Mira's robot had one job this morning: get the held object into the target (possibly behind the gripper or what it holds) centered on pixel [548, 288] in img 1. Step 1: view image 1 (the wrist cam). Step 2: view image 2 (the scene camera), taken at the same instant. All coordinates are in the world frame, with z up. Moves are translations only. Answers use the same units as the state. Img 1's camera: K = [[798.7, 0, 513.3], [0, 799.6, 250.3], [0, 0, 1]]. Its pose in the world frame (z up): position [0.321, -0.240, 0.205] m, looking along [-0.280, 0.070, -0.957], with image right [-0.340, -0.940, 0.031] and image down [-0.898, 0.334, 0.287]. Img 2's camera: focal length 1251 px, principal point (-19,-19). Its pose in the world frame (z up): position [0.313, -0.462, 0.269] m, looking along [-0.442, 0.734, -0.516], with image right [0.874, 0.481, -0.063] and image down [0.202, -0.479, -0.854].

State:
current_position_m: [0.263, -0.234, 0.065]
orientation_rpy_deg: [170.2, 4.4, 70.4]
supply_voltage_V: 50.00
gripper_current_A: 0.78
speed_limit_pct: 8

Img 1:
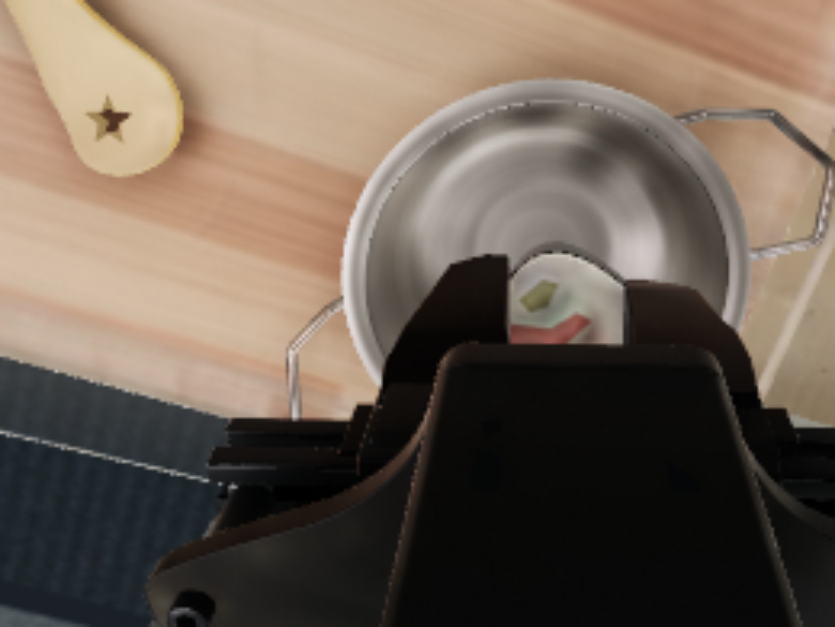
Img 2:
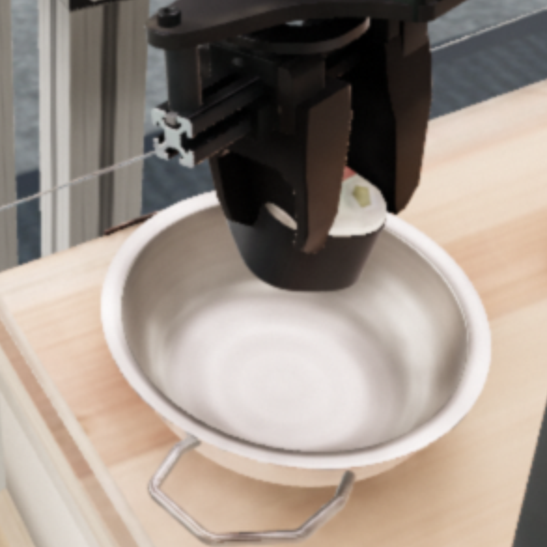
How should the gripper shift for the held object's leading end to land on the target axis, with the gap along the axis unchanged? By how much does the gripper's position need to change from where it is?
[0.000, 0.000, 0.000]
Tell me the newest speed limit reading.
8%
